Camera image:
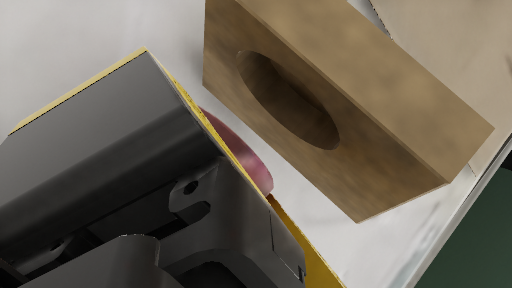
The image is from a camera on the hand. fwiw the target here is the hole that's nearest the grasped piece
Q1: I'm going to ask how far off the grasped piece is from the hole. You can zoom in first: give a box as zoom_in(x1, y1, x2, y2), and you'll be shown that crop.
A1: zoom_in(130, 8, 410, 288)
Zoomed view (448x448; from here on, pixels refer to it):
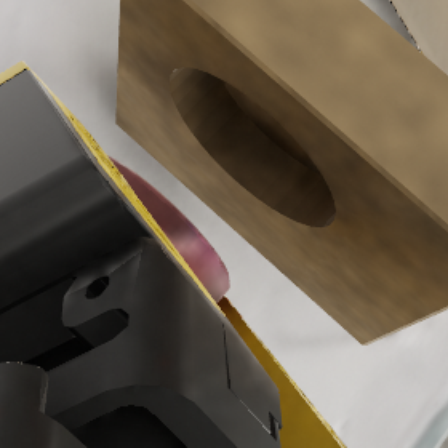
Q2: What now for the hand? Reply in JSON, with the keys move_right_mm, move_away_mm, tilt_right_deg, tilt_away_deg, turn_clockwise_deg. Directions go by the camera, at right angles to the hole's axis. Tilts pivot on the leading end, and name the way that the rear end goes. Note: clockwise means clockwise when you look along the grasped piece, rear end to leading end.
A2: {"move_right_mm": 3.0, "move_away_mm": -5.2, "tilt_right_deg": -1, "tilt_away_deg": -1, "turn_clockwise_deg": 0}
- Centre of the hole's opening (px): [249, 150]
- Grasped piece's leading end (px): [158, 218]
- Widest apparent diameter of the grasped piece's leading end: 199 px
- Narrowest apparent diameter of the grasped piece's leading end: 40 px
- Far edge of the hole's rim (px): [227, 172]
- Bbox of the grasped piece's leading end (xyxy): [86, 147, 234, 286]
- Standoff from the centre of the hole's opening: 17.4 mm
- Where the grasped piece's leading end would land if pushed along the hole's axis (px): [229, 144]
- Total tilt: 1 degree
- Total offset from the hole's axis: 6.0 mm
